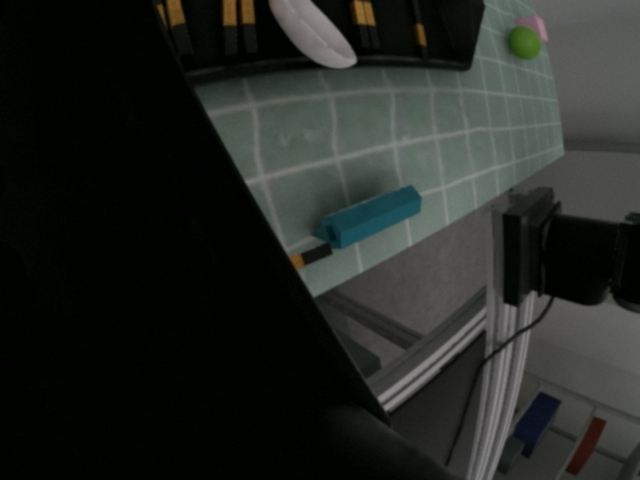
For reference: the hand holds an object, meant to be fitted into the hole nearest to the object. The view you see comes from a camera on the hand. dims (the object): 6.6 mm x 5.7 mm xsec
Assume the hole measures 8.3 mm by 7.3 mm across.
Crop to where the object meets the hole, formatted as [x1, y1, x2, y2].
[280, 200, 380, 300]
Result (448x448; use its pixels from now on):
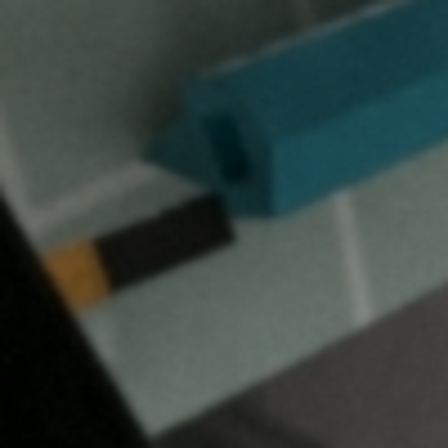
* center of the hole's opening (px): (228, 149)
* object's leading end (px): (218, 218)
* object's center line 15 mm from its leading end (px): (109, 262)
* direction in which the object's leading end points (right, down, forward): [0.76, -0.28, 0.59]
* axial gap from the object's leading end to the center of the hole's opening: 4 mm
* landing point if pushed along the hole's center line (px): (251, 203)
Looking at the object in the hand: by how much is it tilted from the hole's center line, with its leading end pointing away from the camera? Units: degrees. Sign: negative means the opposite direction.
+10.9
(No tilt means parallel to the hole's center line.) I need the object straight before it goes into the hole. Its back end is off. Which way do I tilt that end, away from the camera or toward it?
Away from the camera.
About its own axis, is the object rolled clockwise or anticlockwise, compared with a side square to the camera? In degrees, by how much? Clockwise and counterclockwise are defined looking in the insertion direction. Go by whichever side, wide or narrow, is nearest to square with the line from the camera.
Unclear from this view: somewhere between 26.0° clockwise and 8.0° anticlockwise. I'd look again from closer, or from another side.
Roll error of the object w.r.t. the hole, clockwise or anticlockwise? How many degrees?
Unclear from this view: probably between 3.0° clockwise and 32.0° anticlockwise. A closer look or another angle would help.
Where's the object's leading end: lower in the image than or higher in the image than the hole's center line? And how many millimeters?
6 mm lower
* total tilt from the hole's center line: 11.1°
